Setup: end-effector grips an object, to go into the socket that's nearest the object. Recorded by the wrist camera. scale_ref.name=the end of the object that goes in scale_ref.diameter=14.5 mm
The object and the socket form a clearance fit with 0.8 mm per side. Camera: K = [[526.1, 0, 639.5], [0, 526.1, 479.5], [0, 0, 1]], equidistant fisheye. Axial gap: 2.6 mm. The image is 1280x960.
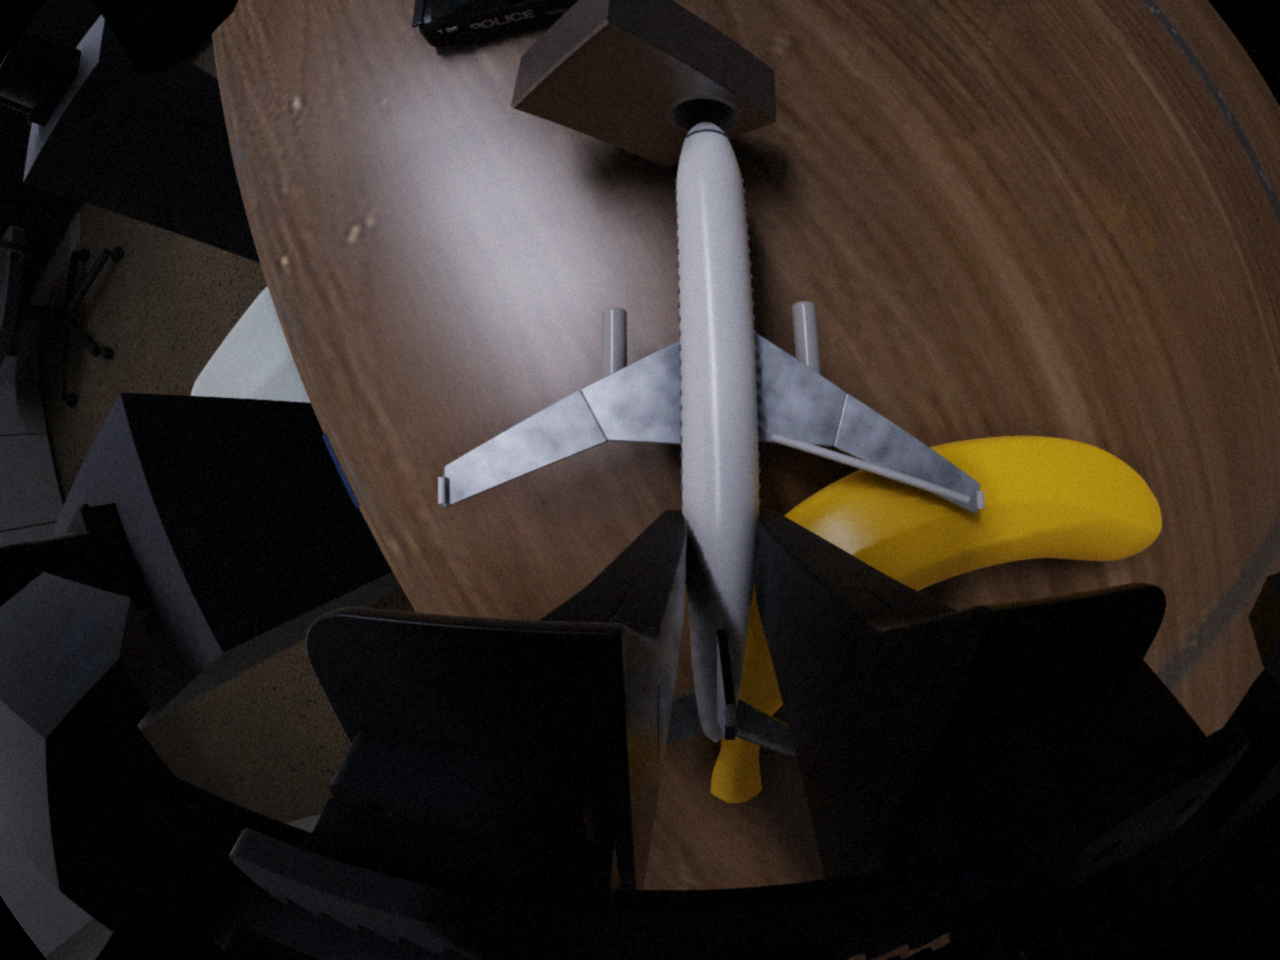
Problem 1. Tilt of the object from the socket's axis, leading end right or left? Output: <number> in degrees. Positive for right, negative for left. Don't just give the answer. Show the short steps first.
Leading end at (705, 125)
50 mm back along its center line: (718, 306)
If it were straight, that would be at (697, 312)
The difference has a component of 20.4 px right
At about 4.59 px/mm, that's 20.4 / 4.59 = 4.4 mm
Its rear end leans asin(4.4 / 50) = 5° that way, so its leading end points left
=> -5
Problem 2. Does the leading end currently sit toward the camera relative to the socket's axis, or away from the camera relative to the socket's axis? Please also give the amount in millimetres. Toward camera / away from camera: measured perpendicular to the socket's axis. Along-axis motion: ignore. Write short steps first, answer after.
Leading end at (705, 125), socket at (704, 116)
Gap along the axis ≈ 2.6 mm
Pushed straight in, it lands at (705, 117)
Its miss has a component of 0.2 px away from the camera
Scale that way ≈ 2.14 px/mm
Offset = 0.2 / 2.14 = 0.1 mm
=> away, 0.1 mm
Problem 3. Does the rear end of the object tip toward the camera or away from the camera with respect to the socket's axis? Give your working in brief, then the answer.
Leading end at (705, 125)
50 mm back along its center line: (718, 306)
If it were straight, that would be at (697, 312)
The difference has a component of 5.5 px toward the camera
At about 1.09 px/mm, that's 5.5 / 1.09 = 5.0 mm
Its rear end leans asin(5.0 / 50) = 6° that way, so its leading end points away from the camera
=> toward
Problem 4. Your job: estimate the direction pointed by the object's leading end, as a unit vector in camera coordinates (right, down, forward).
[-0.01, -1.00, 0.02]
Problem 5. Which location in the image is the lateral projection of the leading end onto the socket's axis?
(704, 124)
